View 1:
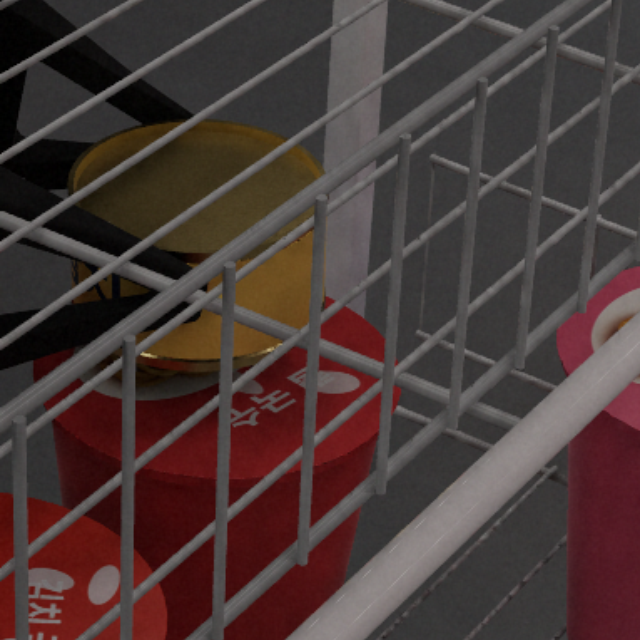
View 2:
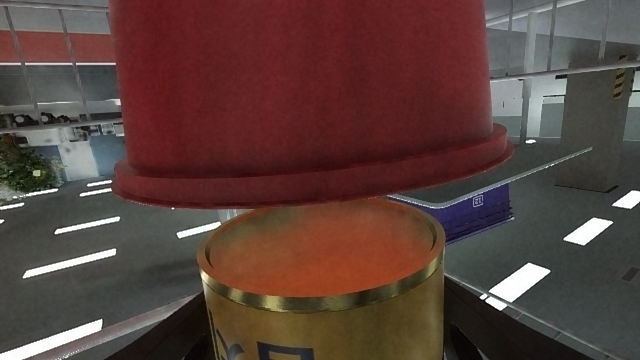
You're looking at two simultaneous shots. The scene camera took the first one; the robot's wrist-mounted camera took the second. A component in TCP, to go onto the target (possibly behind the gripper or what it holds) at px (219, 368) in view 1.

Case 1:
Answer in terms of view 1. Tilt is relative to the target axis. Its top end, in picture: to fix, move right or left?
right
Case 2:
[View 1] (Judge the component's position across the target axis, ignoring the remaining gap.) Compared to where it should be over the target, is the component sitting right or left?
left
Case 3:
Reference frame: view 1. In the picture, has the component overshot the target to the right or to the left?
It has overshot to the left.
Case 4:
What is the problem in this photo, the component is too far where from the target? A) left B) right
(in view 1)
A
